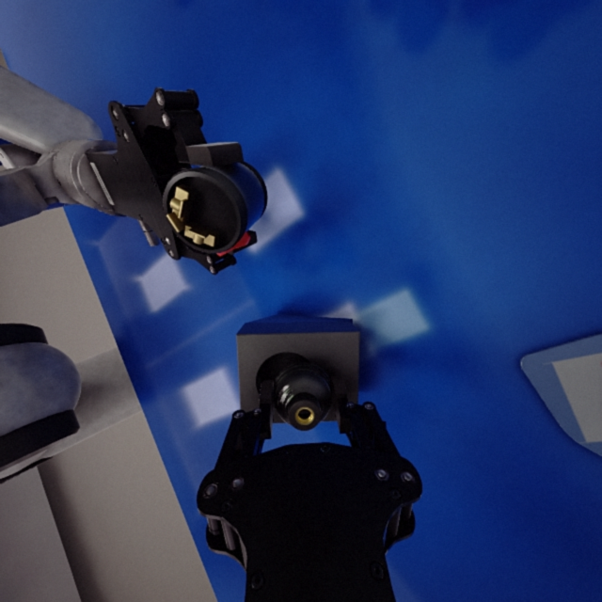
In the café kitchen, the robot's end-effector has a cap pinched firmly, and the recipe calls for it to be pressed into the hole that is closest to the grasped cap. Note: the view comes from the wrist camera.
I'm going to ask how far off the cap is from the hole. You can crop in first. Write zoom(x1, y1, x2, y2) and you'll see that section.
zoom(190, 330, 380, 520)
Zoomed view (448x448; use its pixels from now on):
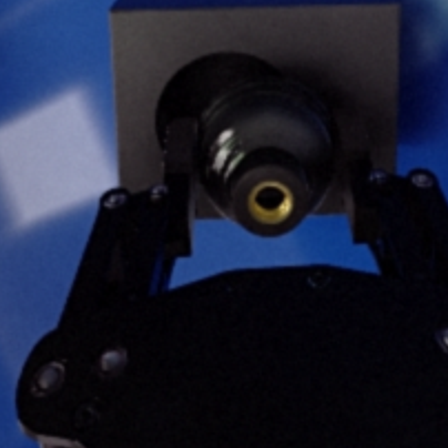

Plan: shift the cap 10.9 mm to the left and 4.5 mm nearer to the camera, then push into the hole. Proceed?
Yes. It's already straight, so go ahead.
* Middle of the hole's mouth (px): [228, 121]
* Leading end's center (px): [265, 140]
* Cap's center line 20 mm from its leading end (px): [268, 177]
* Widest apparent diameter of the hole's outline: 146 px
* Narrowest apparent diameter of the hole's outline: 135 px
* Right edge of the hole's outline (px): [301, 118]
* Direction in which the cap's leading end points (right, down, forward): [-0.04, -0.12, 0.99]
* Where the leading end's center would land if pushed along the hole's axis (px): [264, 133]
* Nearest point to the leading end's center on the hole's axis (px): [228, 128]
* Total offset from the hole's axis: 11.8 mm
